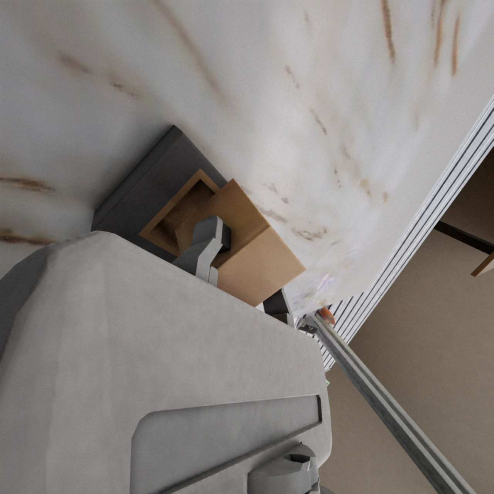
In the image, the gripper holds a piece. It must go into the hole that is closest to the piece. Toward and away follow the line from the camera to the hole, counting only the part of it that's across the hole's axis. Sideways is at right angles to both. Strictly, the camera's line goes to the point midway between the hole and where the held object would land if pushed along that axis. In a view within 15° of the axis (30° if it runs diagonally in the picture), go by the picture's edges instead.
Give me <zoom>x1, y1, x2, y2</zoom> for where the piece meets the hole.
<zoom>110, 80, 340, 310</zoom>
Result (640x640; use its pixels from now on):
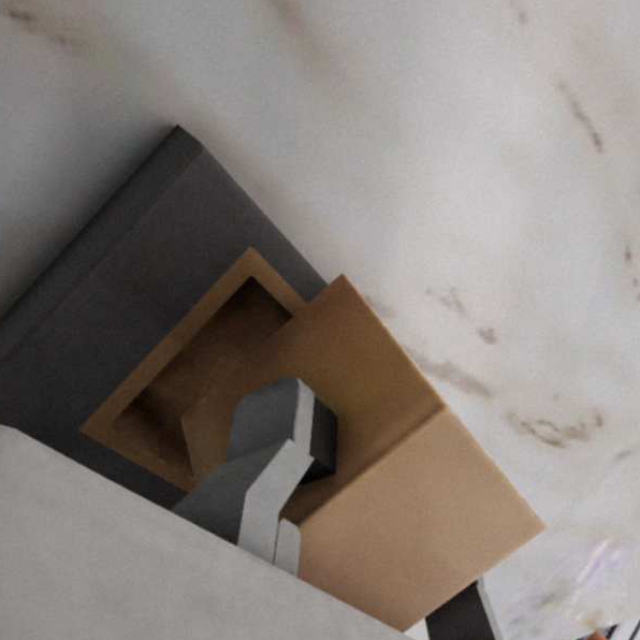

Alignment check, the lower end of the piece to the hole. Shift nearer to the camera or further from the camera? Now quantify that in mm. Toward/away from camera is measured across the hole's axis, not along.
further, 1 mm

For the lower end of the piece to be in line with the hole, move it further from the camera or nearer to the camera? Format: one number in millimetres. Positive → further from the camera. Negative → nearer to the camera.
+1

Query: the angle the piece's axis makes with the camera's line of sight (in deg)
39.0 deg

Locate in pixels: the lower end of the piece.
(324,408)

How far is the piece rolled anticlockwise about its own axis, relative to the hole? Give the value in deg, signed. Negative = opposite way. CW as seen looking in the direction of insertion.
-1.1

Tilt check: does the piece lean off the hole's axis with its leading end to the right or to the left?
right

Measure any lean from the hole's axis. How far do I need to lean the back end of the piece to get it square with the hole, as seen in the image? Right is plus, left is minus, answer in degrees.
5.5°

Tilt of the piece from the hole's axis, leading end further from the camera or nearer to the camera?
nearer

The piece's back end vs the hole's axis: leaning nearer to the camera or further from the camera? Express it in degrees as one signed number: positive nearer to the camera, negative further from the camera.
-2.0

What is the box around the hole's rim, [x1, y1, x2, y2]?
[104, 275, 374, 513]

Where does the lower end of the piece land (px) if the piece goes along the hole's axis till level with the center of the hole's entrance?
(301,377)

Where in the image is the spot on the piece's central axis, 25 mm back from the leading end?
(350,460)

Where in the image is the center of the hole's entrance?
(252,410)

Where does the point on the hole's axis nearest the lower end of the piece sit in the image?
(271,444)

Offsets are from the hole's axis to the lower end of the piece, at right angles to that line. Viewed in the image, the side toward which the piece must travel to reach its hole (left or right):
Left

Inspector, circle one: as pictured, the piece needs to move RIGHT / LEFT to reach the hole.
Left

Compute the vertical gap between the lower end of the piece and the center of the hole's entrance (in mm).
21 mm

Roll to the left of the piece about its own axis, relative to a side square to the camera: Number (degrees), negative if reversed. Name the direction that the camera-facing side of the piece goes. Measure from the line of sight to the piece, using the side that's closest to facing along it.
+16.4

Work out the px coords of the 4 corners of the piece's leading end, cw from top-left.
(176,418), (342,271), (447,400), (311,509)
